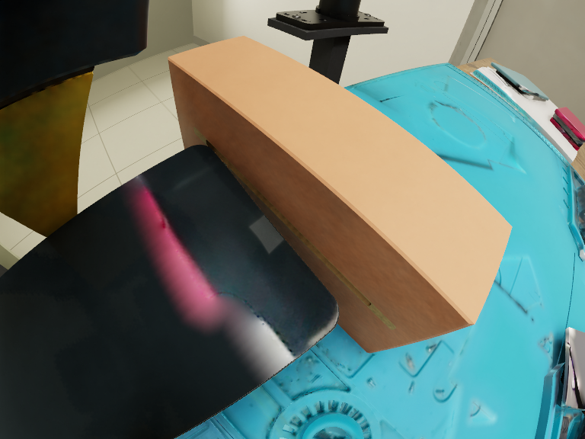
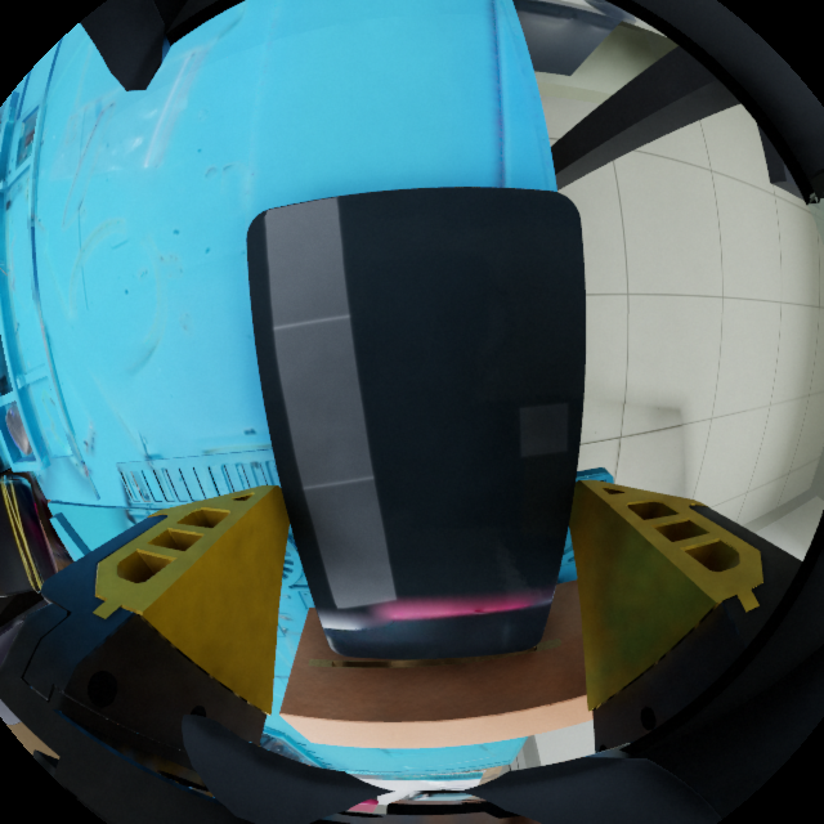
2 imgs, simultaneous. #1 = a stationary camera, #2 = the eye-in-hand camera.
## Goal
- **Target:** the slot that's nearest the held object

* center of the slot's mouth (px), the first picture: (274, 210)
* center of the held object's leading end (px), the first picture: (264, 212)
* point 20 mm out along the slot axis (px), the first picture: (222, 246)
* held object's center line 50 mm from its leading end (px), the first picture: (128, 300)
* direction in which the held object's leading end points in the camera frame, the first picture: [0.78, -0.51, 0.36]
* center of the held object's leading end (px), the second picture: (435, 657)
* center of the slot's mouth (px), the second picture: (432, 662)
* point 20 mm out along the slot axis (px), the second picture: (427, 636)
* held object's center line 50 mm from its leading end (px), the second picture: (431, 566)
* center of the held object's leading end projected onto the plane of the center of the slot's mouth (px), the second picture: (436, 661)
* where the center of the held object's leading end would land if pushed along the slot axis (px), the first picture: (271, 207)
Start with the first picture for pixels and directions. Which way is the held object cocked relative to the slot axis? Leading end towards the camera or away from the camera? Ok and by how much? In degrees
towards, 5°
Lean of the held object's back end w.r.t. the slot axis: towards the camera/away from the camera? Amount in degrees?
away, 5°
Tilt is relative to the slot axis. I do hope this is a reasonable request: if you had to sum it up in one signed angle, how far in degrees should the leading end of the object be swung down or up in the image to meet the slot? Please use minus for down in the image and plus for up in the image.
+2°
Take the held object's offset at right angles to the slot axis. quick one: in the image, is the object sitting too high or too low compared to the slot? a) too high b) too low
a
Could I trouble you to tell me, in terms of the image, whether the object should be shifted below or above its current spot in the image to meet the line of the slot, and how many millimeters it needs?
Below, 1.2 mm
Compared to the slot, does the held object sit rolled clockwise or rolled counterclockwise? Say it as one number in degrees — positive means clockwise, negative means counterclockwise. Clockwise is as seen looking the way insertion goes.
1
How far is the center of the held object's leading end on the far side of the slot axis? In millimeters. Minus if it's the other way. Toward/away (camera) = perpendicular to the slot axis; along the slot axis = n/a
1.0
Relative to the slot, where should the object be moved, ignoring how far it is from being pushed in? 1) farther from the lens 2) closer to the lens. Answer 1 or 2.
2
